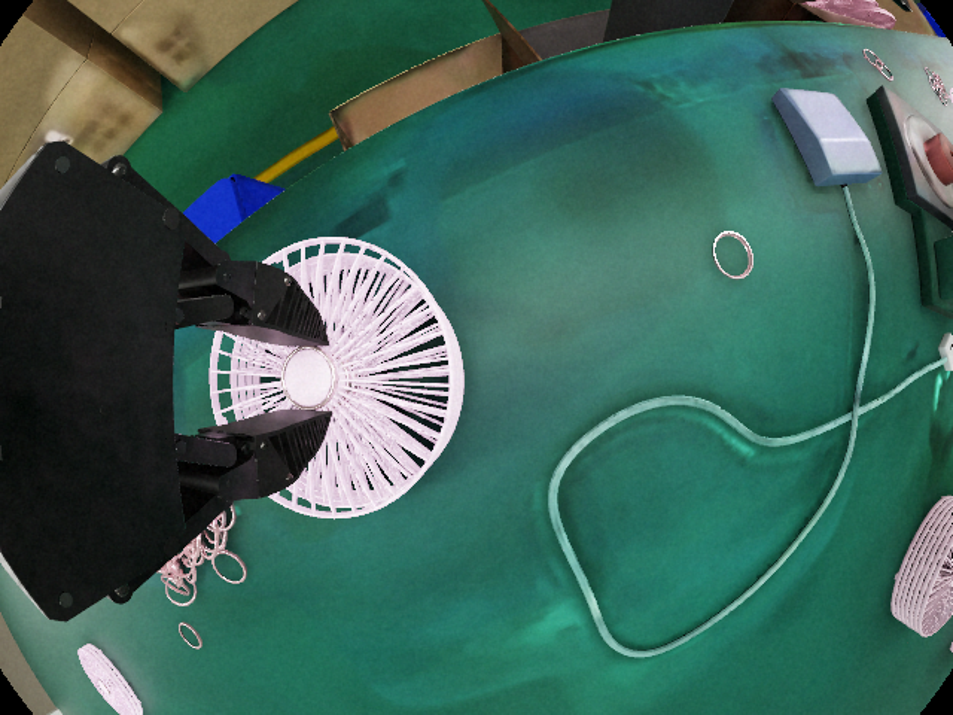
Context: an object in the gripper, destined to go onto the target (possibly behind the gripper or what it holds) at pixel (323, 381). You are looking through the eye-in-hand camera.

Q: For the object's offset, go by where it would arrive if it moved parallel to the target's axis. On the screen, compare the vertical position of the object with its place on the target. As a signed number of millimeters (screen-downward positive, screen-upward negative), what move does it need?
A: +2.0 mm
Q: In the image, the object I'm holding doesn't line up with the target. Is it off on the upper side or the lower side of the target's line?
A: upper
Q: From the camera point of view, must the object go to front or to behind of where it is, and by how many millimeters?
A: To behind, 2.5 mm
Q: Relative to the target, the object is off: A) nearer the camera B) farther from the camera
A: A
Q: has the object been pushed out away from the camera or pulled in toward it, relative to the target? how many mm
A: pulled in toward the camera, 2.5 mm
